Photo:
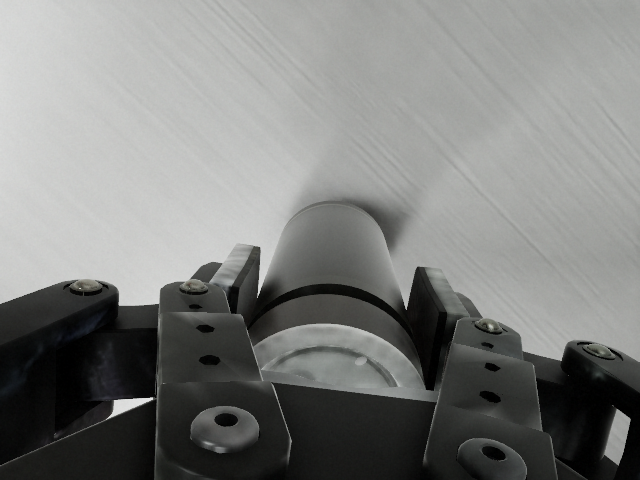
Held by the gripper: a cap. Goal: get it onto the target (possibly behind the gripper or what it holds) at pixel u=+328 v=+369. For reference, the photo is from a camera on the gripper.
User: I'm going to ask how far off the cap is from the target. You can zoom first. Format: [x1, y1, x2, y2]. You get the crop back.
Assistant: [140, 140, 480, 480]
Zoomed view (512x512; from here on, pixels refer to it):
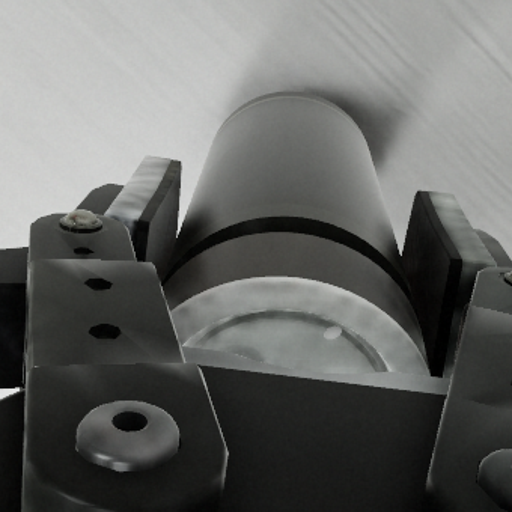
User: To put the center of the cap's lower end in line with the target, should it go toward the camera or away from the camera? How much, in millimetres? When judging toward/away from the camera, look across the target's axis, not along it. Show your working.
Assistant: Leading end at (282, 358), target at (283, 345)
Gap along the axis ≈ 3.0 mm
Pushed straight on, it lands at (282, 348)
Its miss has a component of 3.1 px away from the camera
Scale that way ≈ 6.17 px/mm
Offset = 3.1 / 6.17 = 0.5 mm
So: Toward, 0.5 mm
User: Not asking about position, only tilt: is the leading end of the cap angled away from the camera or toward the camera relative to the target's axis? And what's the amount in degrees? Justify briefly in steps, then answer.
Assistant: If it were straight, the cap would be seen about 29° from end-on
It's seen about 35° from end-on
Its back end leans 35 - 29 = 6° away from the camera, so its leading end points toward the camera
So: Toward, 6°
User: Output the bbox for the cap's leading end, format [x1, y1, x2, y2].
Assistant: [142, 233, 423, 470]
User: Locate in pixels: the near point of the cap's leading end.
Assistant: (284, 231)
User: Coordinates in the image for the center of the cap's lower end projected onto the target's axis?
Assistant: (283, 355)
